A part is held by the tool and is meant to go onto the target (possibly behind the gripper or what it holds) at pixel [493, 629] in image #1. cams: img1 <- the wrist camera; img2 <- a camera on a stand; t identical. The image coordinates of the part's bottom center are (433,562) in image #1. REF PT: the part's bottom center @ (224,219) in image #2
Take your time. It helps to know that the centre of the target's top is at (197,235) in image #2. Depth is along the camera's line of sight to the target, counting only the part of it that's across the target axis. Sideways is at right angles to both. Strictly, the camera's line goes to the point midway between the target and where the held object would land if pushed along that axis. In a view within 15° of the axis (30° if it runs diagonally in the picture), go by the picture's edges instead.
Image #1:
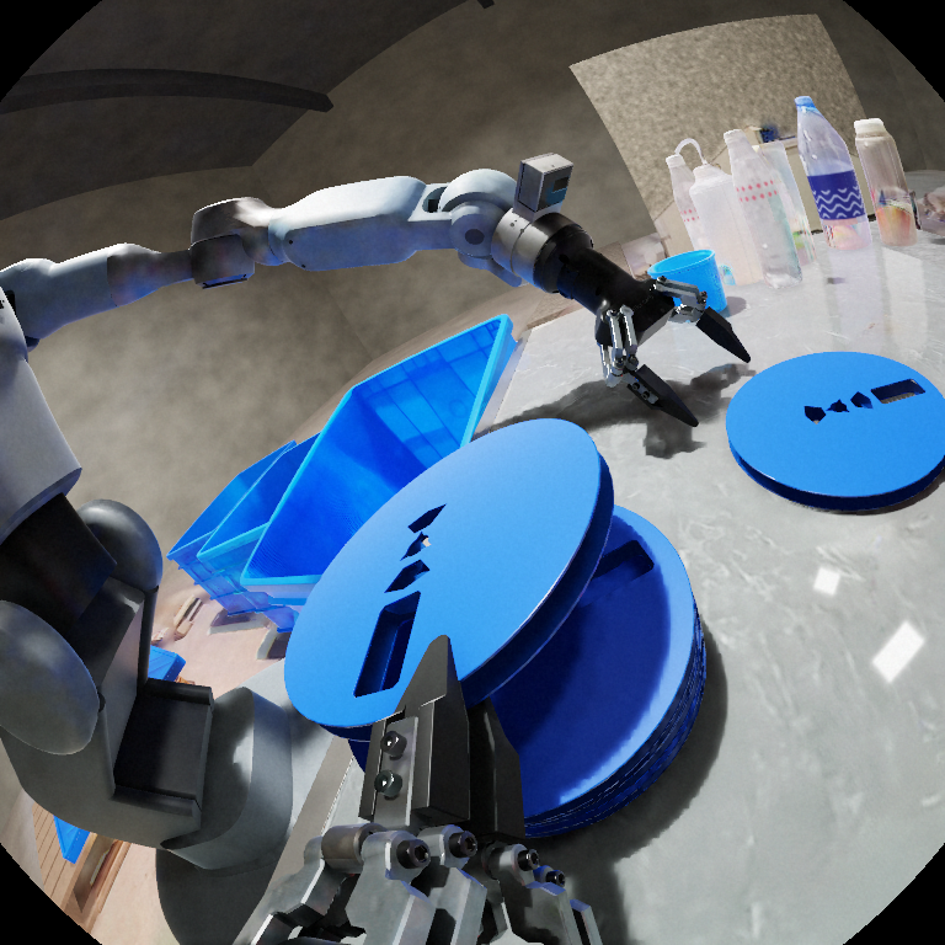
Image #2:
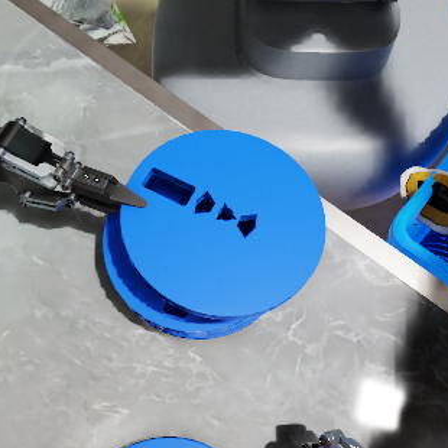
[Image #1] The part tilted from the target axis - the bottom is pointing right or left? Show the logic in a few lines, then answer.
Bottom at (433,562)
10 mm back along its center line: (419,548)
If it were straight, that would be at (421,547)
The difference has a component of 1.9 px left
At about 2.21 px/mm, that's 1.9 / 2.21 = 0.9 mm
Its top leans asin(0.9 / 10) = 5° that way, so its bottom points right
=> right
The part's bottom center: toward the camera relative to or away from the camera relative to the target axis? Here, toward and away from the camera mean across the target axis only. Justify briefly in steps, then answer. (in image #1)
Image #1: bottom at (433,562), target at (493,629)
Image #2: bottom at (224,219), target at (197,235)
Let g be the gap along the axis, d the offset away from image #1's camera, and s the offset to the right in image #1
s ≈ -1.6 mm
In image #1 it looks 41.0 mm out along the axis: 0.7 g + 0.71 d = 41.0
In image #2 it looks 25.0 mm across the axis (right is positive): 1.0 d - 0.03 s = 25.0
Solving: g = 33.3 mm, d = 25.0 mm
=> away
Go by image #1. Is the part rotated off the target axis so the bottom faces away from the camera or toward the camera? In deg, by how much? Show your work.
If it were straight, the part would be seen about 57° from end-on
It's seen about 64° from end-on
Its top leans 64 - 57 = 7° away from the camera, so its bottom points toward the camera
=> 7 degrees toward
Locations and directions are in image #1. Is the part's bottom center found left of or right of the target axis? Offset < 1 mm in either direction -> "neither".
left
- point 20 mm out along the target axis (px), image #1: (472,604)
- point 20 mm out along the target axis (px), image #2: (196,228)
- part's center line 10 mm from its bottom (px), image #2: (225,214)
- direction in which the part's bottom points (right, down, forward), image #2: [-0.13, 0.44, 0.89]
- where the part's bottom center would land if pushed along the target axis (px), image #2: (223,231)
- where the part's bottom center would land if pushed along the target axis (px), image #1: (468,604)
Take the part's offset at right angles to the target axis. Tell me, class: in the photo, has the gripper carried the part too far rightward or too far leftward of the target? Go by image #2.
It has carried it too far rightward.
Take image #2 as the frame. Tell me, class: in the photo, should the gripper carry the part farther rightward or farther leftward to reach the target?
It should carry it farther leftward.
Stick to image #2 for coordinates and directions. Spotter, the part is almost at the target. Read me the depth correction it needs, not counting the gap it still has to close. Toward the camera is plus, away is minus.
+3.0 mm
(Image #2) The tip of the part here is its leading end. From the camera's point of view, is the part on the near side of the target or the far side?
The far side.
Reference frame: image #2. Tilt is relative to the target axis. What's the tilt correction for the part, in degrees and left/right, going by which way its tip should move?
7° right
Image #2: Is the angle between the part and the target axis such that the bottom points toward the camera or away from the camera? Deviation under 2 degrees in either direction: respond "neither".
toward
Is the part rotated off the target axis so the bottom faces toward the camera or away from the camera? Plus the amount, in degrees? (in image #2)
5 degrees toward
